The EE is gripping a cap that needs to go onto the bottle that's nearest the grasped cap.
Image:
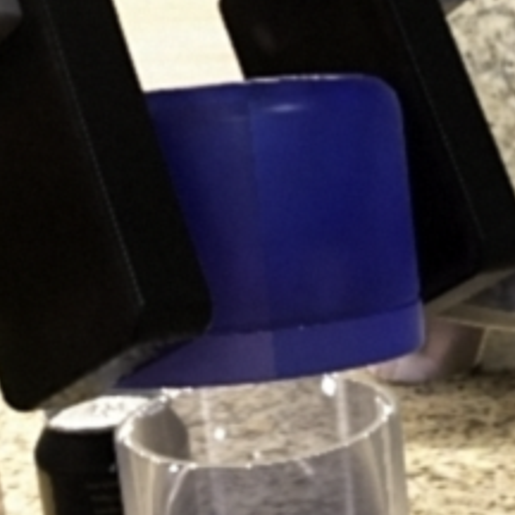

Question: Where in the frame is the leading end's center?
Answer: (249,359)
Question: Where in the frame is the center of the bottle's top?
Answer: (257,417)
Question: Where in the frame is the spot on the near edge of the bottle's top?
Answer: (263,469)
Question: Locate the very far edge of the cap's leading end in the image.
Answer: (246,339)
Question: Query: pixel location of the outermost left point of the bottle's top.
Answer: (113,433)
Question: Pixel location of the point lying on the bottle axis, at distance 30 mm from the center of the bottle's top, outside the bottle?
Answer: (219,77)
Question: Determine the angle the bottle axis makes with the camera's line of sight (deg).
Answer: 71°
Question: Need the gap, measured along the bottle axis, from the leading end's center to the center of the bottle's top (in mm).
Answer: 5 mm
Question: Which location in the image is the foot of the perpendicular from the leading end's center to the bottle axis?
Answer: (250,358)
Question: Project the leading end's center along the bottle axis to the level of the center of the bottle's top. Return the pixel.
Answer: (255,418)
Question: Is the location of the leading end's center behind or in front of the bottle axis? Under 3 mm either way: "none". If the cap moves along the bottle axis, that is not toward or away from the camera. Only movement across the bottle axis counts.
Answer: none
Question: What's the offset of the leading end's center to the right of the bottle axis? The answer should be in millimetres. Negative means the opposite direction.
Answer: 0
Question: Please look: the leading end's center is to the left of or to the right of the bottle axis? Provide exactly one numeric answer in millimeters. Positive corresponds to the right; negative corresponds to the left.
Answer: 0
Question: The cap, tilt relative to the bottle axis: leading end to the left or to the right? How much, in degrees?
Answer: left, 1°
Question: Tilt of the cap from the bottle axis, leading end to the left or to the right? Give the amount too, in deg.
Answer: left, 1°
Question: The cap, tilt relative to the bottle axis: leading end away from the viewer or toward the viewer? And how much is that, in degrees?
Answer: toward, 10°
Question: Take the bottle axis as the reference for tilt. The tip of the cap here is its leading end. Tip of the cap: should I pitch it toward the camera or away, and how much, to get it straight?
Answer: Away, 10°
